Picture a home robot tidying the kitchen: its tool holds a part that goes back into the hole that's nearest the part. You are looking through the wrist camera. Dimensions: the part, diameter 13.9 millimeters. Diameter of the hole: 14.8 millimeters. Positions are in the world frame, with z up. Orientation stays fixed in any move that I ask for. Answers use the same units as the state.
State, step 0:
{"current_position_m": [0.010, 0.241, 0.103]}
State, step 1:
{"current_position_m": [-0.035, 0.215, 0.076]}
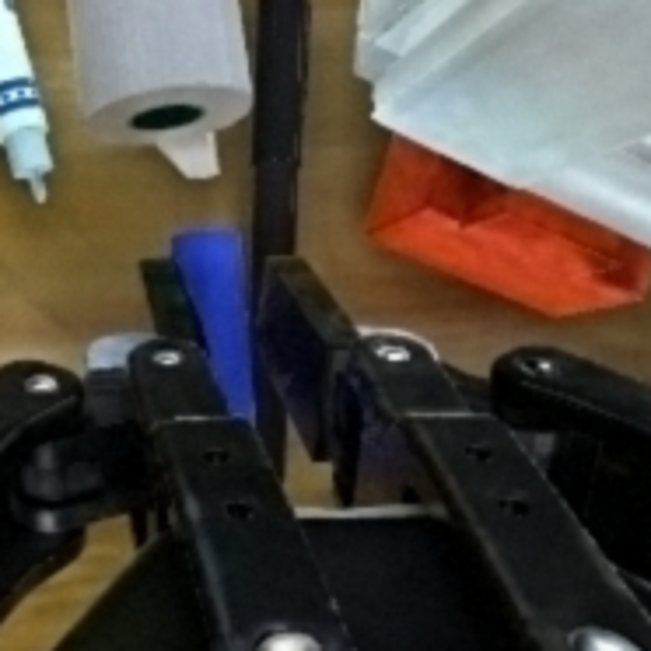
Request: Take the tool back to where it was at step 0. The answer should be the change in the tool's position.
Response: [0.045, 0.026, 0.027]

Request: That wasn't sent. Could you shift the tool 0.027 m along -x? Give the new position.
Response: [-0.062, 0.215, 0.076]
